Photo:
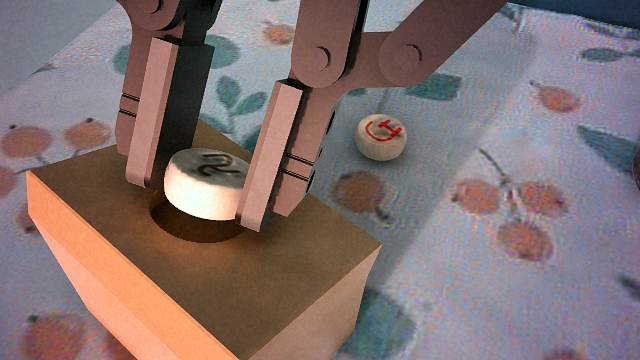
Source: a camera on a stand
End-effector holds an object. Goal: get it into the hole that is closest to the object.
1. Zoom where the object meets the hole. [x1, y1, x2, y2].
[80, 90, 300, 310]
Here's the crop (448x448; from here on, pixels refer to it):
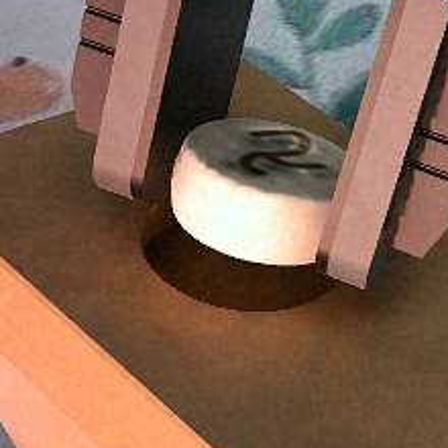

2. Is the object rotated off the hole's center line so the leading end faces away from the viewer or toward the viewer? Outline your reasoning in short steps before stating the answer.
If it were straight, the object would be seen about 52° from end-on
It's seen about 62° from end-on
Its rear end leans 62 - 52 = 10° away from the viewer, so its leading end points toward the viewer
=> Toward

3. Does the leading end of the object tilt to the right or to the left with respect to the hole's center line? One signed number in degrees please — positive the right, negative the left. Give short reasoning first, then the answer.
Leading end at [261, 221]
10 mm back along its center line: [277, 155]
If it were straight, that would be at [272, 161]
The difference has a component of 3.3 px to the right
At about 7.96 px/mm, that's 3.3 / 7.96 = 0.4 mm
Its rear end leans asin(0.4 / 10) = 2° that way, so its leading end points to the left
=> -2

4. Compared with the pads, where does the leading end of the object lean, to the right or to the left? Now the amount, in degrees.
0°

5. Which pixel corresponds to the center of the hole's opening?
[246, 241]

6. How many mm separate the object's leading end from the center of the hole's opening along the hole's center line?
2.8 mm

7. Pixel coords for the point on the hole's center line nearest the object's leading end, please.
[249, 225]

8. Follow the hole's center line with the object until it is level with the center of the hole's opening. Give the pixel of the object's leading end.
[257, 237]

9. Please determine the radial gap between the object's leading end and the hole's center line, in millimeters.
1.8
